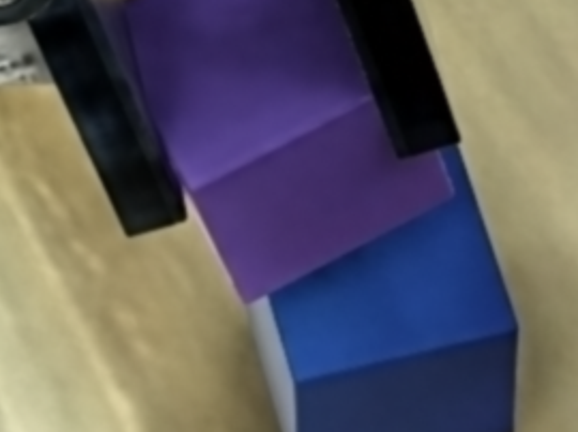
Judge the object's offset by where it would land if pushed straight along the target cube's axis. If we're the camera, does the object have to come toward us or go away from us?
toward us
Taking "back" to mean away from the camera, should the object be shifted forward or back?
forward
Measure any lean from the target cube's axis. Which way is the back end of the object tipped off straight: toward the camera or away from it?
The back end is tipped toward the camera.
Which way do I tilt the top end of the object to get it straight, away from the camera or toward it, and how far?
Away from the camera, 2 degrees
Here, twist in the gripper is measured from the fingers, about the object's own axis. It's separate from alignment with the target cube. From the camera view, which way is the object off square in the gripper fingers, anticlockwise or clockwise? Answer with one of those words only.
anticlockwise
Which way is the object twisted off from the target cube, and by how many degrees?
Counterclockwise, 10°
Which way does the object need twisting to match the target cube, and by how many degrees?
Clockwise, 10°
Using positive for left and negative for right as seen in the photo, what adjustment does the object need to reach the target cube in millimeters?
-8 mm
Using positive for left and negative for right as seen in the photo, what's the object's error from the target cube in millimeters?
+8 mm
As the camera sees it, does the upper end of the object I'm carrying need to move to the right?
Yes
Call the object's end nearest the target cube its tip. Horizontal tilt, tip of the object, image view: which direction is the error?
Right
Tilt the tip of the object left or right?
Left
